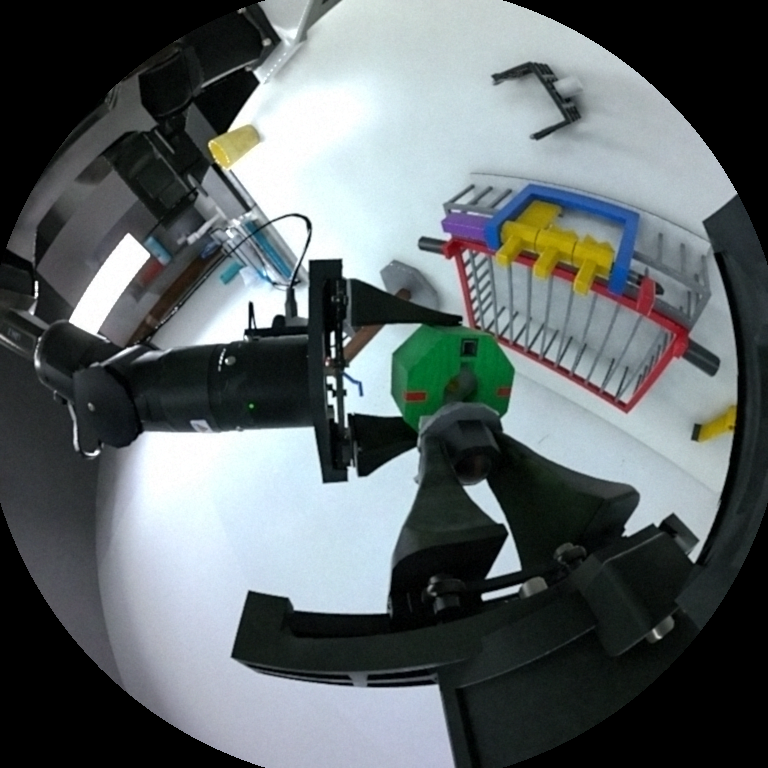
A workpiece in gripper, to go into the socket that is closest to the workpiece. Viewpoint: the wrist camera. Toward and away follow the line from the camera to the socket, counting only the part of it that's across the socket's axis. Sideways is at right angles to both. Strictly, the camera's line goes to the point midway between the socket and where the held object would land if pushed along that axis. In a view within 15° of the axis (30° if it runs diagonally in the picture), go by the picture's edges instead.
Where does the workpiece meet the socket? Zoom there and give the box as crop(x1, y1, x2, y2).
crop(350, 350, 530, 530)
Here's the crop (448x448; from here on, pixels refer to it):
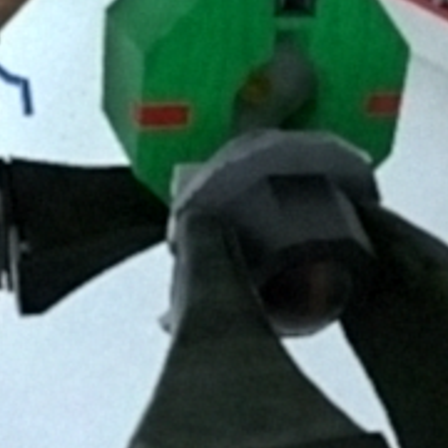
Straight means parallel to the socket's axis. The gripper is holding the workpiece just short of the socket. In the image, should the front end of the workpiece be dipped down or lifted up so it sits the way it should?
down
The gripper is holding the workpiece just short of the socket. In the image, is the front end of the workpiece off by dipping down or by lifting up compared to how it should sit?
up
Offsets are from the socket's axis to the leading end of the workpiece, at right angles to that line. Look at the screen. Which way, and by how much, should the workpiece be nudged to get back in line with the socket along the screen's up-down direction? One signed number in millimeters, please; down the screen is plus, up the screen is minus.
-13 mm
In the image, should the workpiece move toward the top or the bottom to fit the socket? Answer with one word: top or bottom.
top
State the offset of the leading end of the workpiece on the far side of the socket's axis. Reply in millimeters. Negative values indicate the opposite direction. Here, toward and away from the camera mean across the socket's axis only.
-4
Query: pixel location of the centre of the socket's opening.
(282, 110)
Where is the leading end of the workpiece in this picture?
(257, 171)
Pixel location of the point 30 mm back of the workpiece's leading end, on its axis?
(300, 285)
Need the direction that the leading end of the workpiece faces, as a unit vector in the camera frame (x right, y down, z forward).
[-0.06, -0.54, 0.84]
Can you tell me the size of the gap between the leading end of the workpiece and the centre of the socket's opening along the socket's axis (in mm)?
15 mm
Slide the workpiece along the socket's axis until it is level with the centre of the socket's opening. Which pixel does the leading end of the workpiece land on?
(230, 141)
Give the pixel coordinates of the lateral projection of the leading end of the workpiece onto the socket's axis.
(314, 137)
